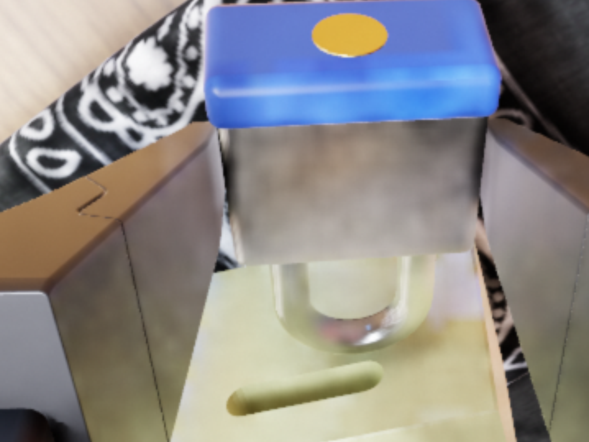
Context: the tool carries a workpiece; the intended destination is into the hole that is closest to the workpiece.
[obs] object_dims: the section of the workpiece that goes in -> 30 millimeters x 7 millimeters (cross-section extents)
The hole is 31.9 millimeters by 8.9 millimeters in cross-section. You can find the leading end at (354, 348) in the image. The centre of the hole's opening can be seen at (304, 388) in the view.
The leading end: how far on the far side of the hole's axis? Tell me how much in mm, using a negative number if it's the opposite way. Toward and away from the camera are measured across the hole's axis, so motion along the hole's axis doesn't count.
3
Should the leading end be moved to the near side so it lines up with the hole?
Yes
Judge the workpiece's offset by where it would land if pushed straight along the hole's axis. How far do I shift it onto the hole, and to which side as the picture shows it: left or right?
12 mm to the left
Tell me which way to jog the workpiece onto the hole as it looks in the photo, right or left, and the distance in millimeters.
Left, 12 millimeters
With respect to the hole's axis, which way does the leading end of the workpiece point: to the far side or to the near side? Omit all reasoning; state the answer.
Far side
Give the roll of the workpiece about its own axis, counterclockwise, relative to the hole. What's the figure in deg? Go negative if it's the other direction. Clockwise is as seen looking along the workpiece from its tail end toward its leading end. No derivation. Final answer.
3.9
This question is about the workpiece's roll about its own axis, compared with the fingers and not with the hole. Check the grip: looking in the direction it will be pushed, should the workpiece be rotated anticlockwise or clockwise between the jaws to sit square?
It should be rotated clockwise between the jaws.
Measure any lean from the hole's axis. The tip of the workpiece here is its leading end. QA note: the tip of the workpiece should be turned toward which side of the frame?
Right
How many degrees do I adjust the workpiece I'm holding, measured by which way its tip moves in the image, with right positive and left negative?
11.2°
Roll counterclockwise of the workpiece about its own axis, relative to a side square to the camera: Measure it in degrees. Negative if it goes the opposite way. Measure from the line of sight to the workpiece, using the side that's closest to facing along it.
4.2
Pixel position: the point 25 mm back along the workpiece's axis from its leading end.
(353, 258)
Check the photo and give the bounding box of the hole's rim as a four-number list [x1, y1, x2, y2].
[226, 361, 383, 416]
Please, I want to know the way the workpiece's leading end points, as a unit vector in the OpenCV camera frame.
[-0.04, 0.67, 0.74]
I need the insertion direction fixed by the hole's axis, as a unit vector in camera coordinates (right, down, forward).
[0.22, 0.77, 0.60]
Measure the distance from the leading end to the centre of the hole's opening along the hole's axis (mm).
2
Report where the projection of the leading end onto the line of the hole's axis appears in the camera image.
(300, 380)
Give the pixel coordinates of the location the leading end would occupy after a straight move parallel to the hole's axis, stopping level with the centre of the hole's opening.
(357, 356)
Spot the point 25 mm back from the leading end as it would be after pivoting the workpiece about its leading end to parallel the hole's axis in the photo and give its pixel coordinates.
(318, 245)
